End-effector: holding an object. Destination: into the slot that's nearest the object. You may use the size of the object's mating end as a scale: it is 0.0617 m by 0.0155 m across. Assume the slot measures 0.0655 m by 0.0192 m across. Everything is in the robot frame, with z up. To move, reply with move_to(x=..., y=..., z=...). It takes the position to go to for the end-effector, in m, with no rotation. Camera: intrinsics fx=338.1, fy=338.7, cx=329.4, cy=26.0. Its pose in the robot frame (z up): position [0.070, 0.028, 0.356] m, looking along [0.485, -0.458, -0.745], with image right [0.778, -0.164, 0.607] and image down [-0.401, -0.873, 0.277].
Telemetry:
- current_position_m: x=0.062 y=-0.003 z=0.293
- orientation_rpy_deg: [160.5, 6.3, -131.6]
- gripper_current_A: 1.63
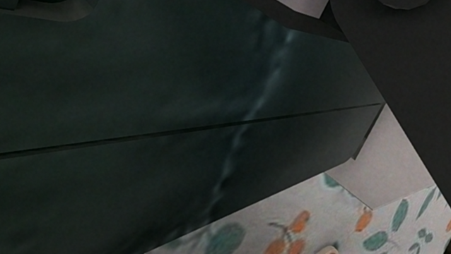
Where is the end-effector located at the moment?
x=0.062 y=-0.003 z=0.293

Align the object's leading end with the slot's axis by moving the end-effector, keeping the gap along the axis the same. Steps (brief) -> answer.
Now at x=0.062 y=-0.003 z=0.293
Move by x=-0.001 y=0.000 z=-0.001
x: 0.062 - 0.001 = 0.061
y: -0.003 + 0.000 = -0.003
z: 0.293 - 0.001 = 0.292
Answer: move_to(x=0.061, y=-0.003, z=0.292)

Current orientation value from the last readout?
[160.5, 6.3, -131.6]
